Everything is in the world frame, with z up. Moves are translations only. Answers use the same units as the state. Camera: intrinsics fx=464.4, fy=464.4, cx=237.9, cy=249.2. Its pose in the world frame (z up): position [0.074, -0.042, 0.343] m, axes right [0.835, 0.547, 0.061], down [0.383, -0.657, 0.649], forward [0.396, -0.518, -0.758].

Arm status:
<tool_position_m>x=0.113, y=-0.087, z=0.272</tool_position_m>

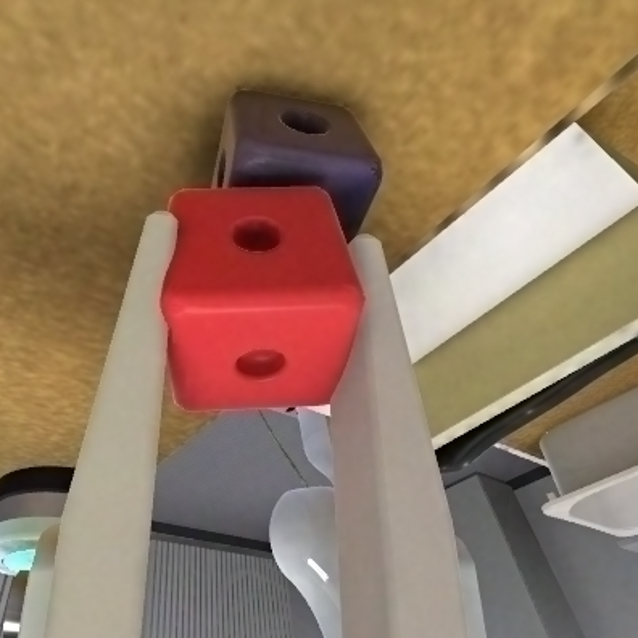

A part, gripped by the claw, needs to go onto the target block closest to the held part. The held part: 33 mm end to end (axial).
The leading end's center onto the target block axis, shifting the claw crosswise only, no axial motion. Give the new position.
x=0.121, y=-0.078, z=0.272
